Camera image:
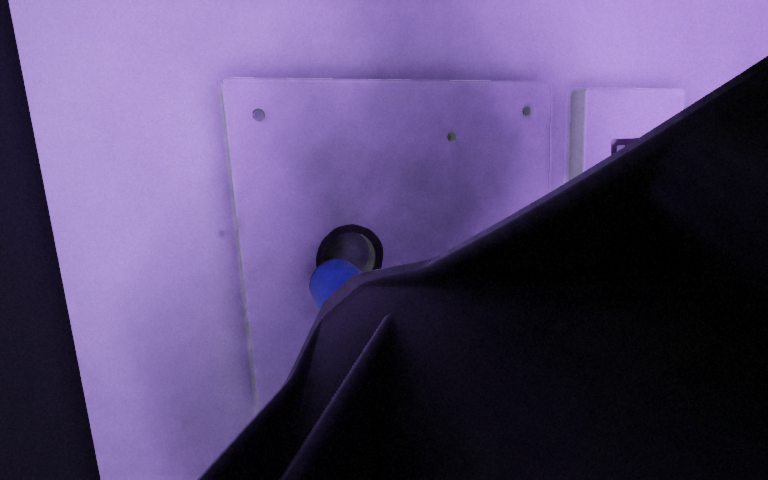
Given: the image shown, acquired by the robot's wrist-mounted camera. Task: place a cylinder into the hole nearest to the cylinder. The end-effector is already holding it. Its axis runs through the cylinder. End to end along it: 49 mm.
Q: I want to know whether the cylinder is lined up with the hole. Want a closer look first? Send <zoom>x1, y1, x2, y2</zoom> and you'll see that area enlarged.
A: <zoom>240, 220, 400, 380</zoom>
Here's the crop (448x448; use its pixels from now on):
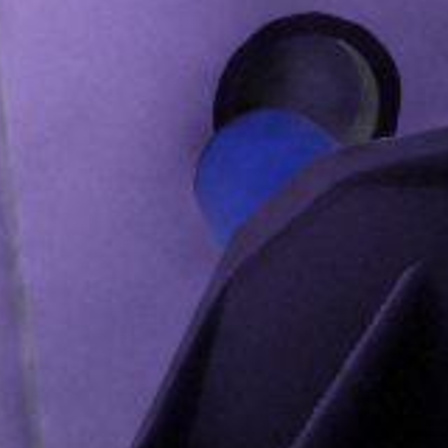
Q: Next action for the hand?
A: Shift the cylinder 6.1 mm right and 6.4 mm up in the image. Then slide it straight in.
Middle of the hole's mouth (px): [309, 108]
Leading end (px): [267, 179]
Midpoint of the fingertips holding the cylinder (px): [364, 247]
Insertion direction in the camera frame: [-0.32, -0.15, 0.94]
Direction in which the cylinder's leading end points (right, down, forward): [-0.32, -0.16, 0.93]
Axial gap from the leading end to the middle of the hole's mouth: 5.2 mm
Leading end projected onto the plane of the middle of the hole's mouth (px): [257, 167]
